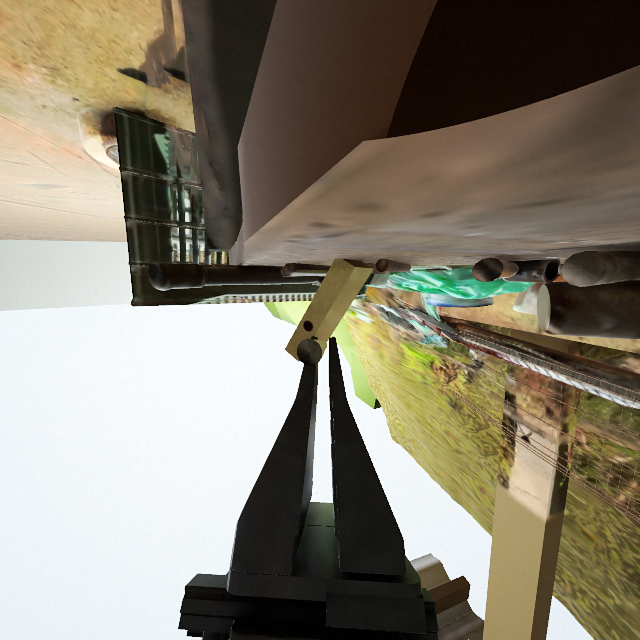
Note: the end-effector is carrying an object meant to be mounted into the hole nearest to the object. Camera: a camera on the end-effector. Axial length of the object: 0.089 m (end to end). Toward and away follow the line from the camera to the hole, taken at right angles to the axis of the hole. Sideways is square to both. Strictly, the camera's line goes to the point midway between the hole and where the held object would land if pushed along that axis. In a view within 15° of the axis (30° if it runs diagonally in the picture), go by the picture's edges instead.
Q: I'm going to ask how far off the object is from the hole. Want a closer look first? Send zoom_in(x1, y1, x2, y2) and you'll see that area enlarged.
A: zoom_in(290, 290, 390, 390)
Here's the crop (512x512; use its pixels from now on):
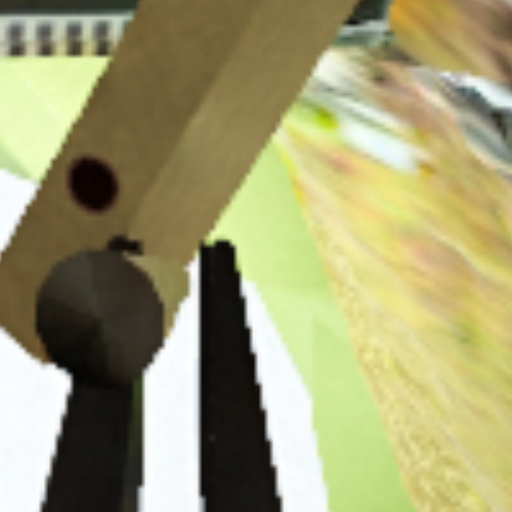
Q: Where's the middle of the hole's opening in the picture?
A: (92, 184)
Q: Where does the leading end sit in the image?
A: (166, 283)
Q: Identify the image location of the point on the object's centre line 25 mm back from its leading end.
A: (158, 288)
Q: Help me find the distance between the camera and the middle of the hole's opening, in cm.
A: 15.7 cm
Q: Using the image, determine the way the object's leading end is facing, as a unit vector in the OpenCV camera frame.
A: [0.04, 0.09, 1.00]
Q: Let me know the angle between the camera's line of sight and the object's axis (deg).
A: 2
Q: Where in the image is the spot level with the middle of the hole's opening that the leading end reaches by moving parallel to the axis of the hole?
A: (207, 260)
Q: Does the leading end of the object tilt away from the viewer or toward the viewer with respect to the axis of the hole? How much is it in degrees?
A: 28 deg away
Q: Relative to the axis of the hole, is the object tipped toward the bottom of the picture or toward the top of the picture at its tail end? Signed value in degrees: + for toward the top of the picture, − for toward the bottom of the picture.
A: 3
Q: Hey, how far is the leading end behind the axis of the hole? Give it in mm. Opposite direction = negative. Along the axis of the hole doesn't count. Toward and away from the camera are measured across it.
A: -10.1
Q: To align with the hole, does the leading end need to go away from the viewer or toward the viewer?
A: away
